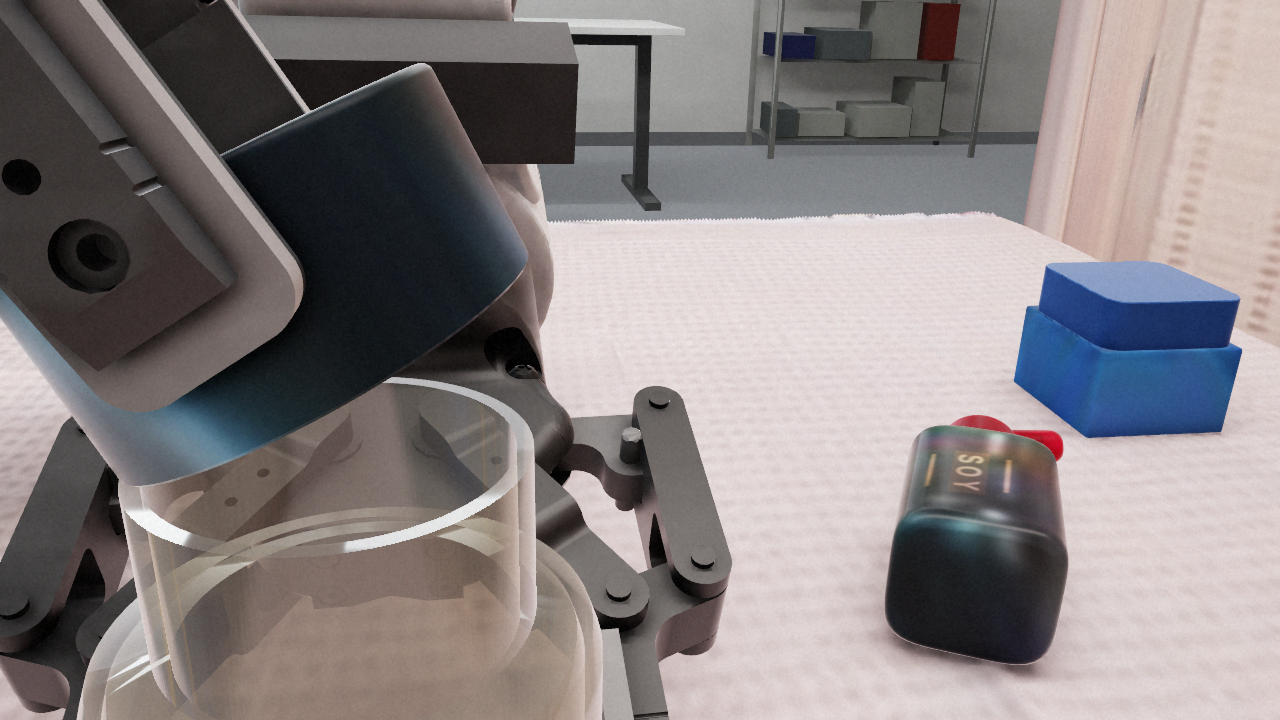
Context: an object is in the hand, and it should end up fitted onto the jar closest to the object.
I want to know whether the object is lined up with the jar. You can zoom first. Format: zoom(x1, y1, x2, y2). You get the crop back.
zoom(50, 10, 760, 720)
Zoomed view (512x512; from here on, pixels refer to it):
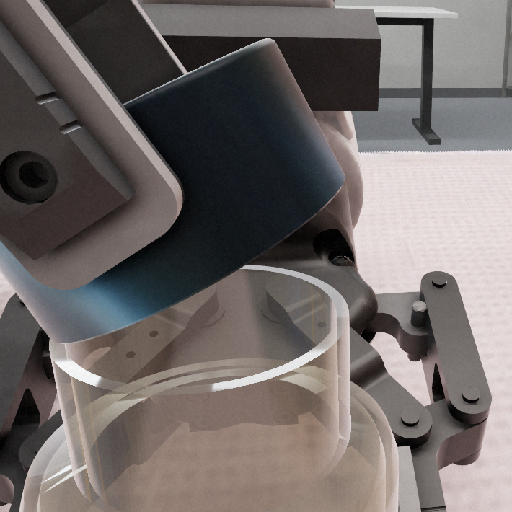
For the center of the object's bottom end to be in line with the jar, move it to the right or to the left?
Left
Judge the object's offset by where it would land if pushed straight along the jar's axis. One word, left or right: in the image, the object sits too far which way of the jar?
right
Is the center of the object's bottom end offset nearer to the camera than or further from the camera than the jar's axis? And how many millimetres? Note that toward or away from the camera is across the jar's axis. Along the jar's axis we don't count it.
0 mm
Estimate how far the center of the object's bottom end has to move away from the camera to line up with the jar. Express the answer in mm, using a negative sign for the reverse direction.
0
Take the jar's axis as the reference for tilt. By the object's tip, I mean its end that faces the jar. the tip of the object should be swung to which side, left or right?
left
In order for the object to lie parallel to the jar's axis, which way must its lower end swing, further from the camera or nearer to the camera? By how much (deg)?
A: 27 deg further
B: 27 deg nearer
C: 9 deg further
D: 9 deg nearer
C
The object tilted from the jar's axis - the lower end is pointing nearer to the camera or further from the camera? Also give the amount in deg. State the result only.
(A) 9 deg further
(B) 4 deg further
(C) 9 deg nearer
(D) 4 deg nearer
C
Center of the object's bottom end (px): (203, 248)
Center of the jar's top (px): (206, 317)
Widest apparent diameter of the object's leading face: 336 px
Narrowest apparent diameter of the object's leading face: 61 px
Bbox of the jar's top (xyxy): [49, 264, 349, 395]
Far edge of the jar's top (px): (202, 265)
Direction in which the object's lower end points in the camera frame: [0.42, 0.85, 0.33]
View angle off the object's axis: 80 deg
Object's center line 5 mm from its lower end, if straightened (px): (201, 223)
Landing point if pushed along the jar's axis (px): (210, 318)
